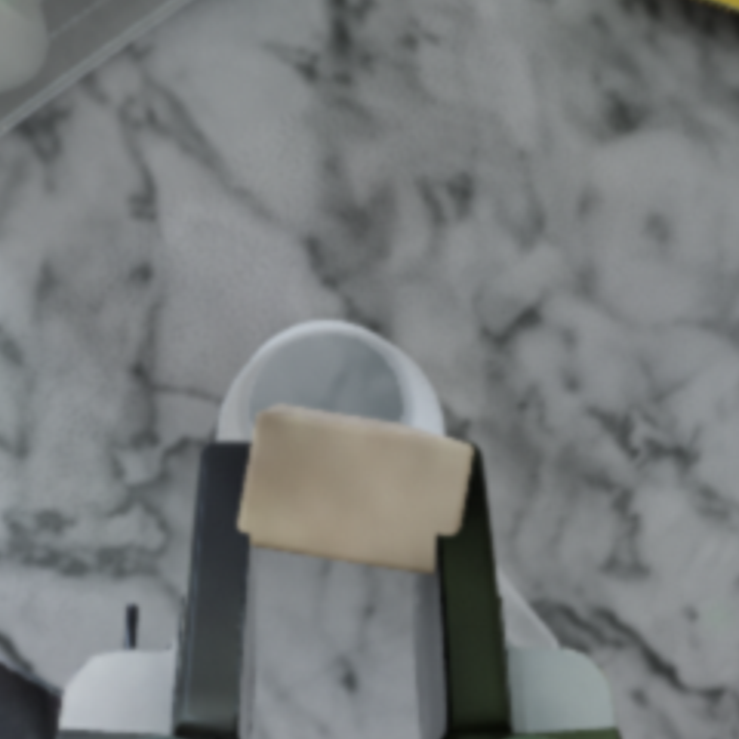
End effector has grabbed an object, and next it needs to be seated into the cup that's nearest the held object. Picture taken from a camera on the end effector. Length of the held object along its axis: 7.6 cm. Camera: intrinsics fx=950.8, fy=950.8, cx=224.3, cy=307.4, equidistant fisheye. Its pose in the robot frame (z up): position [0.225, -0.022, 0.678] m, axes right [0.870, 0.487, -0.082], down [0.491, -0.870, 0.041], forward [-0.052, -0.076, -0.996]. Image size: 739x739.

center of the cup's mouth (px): (331, 442)
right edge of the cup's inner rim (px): (440, 442)
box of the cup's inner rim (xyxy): [223, 334, 438, 546]
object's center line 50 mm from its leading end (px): (345, 475)
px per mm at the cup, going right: 4.9
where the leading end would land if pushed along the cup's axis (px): (332, 440)
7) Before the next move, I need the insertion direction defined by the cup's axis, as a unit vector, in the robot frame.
[0.00, 0.00, -1.00]
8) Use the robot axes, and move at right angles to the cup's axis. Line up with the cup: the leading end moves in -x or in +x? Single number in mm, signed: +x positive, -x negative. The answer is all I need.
0.0
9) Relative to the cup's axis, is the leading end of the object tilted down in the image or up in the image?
down
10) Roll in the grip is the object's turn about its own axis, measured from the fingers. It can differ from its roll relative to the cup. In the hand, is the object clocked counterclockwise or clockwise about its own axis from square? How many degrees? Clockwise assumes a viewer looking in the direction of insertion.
clockwise, 9 degrees
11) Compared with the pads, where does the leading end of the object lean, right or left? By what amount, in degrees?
0 degrees
